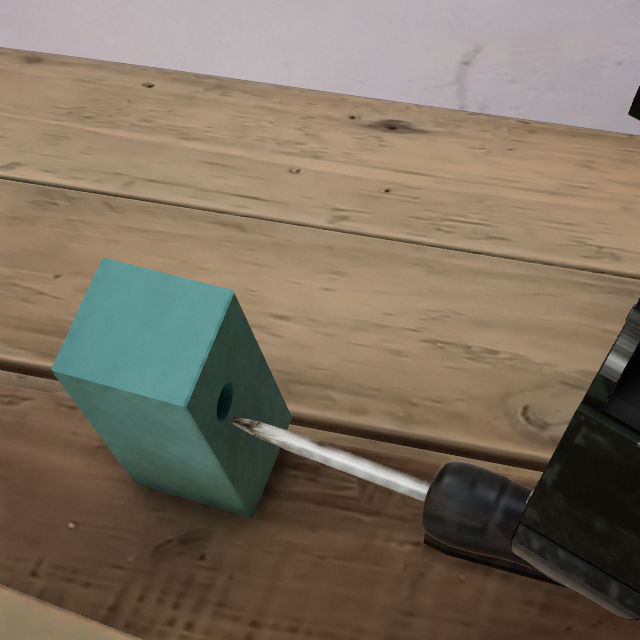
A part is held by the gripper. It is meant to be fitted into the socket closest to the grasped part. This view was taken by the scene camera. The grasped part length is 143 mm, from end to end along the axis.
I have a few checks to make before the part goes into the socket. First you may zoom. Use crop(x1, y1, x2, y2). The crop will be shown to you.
crop(170, 340, 340, 510)
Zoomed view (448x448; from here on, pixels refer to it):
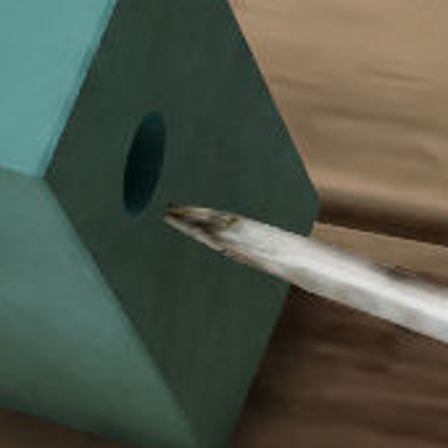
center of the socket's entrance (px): [144, 163]
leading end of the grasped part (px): [166, 212]
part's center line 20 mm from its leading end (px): [362, 285]
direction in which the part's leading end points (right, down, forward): [-0.88, -0.30, 0.37]
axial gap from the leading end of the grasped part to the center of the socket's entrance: 2.0 mm
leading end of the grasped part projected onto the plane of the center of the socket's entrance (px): [145, 206]
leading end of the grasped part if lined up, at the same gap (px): [165, 169]
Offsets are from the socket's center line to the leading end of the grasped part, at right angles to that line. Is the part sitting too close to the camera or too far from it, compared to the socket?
Too far
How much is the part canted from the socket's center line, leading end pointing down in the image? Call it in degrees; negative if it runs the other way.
-4.6
